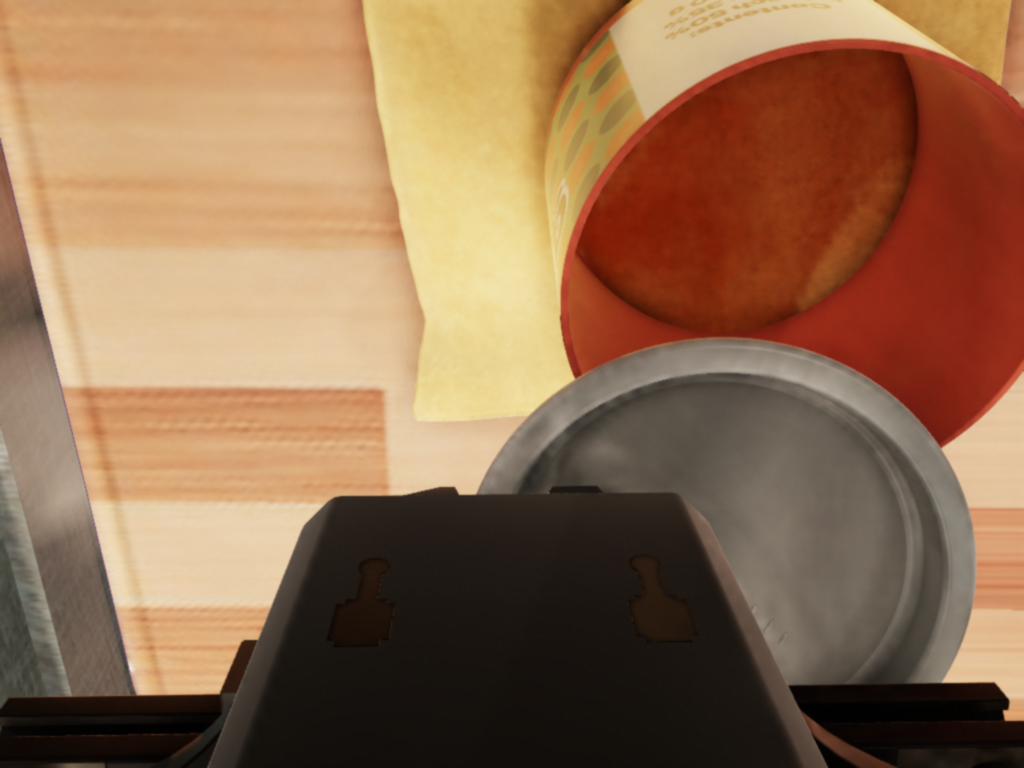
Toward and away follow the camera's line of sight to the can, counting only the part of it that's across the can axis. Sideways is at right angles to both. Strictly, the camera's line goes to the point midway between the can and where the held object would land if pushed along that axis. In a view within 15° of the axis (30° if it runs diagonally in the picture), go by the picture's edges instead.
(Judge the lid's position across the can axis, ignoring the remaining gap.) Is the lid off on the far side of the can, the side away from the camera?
Yes

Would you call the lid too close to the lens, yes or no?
No

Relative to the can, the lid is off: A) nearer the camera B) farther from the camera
B

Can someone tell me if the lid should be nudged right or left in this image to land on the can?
It should be nudged right.

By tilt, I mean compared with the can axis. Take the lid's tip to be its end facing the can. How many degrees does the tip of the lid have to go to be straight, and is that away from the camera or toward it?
14.7°, toward the camera

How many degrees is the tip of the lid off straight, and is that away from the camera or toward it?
14.7°, away from the camera
